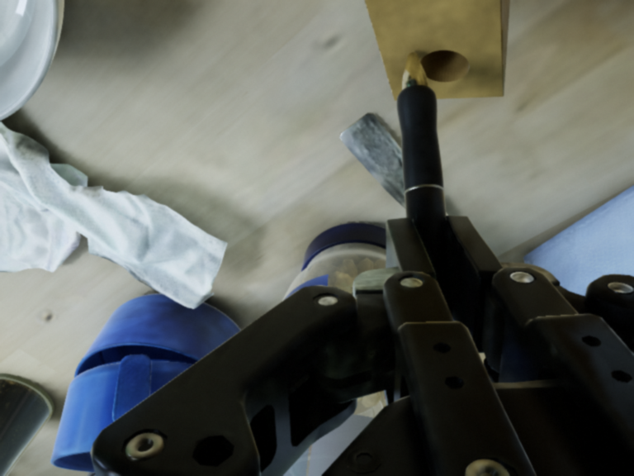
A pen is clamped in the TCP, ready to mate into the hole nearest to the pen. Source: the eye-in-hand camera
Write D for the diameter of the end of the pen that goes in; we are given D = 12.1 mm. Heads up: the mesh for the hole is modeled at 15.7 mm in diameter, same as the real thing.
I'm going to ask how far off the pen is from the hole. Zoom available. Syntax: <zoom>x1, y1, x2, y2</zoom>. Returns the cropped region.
<zoom>290, 0, 540, 250</zoom>
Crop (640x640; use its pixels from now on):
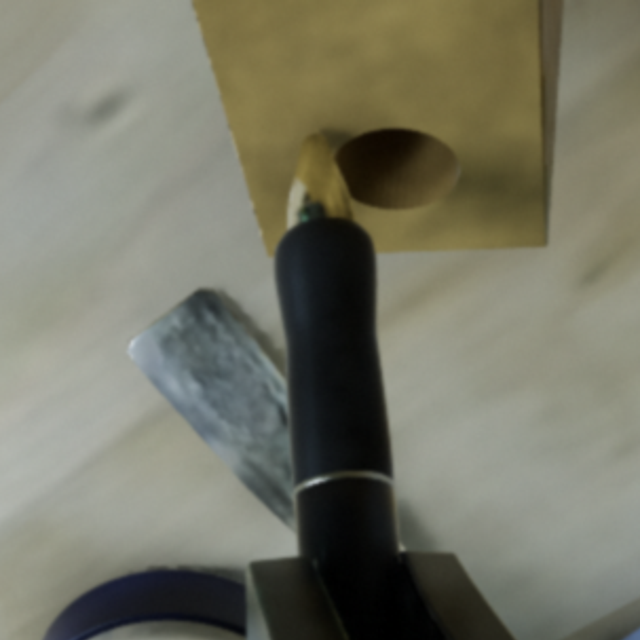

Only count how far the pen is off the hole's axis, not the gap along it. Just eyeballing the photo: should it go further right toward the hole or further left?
It should go further right.

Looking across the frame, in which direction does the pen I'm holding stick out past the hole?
To the left.

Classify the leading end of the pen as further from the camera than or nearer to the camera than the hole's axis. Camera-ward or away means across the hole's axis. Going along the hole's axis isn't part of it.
nearer

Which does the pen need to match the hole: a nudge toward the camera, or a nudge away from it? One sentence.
It needs a nudge away from the camera.

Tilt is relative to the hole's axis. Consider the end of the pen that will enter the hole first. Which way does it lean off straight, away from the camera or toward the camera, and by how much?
Toward the camera, 5°

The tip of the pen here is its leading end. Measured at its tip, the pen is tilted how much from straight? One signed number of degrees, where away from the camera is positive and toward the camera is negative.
-5°

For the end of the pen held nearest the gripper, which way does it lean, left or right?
right

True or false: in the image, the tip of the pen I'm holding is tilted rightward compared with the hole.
False
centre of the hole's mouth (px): (395,170)
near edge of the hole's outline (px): (402,128)
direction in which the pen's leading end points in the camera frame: [-0.02, -0.95, 0.30]
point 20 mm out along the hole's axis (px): (380,305)
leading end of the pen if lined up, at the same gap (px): (394,178)
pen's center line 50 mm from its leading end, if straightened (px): (264,504)
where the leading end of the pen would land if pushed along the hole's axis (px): (315,131)
